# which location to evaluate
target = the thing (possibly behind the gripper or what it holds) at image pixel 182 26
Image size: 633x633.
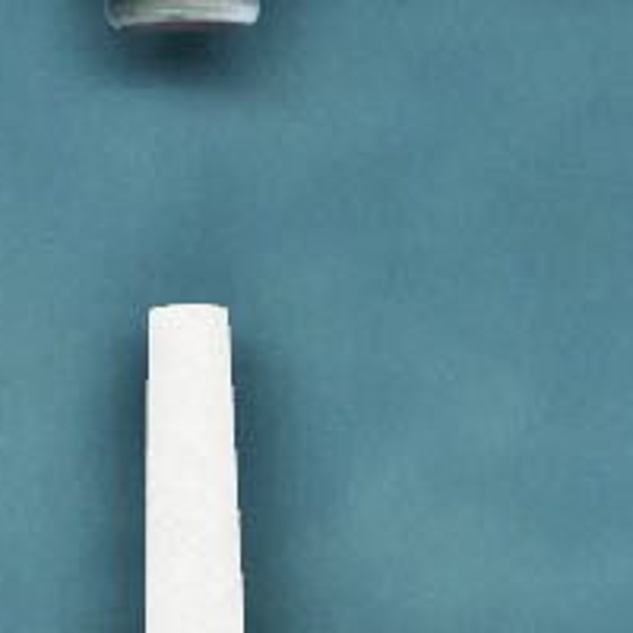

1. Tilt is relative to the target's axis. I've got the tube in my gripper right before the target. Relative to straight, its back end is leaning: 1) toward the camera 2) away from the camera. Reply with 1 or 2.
1
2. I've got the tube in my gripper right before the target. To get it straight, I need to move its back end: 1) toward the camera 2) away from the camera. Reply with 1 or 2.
2
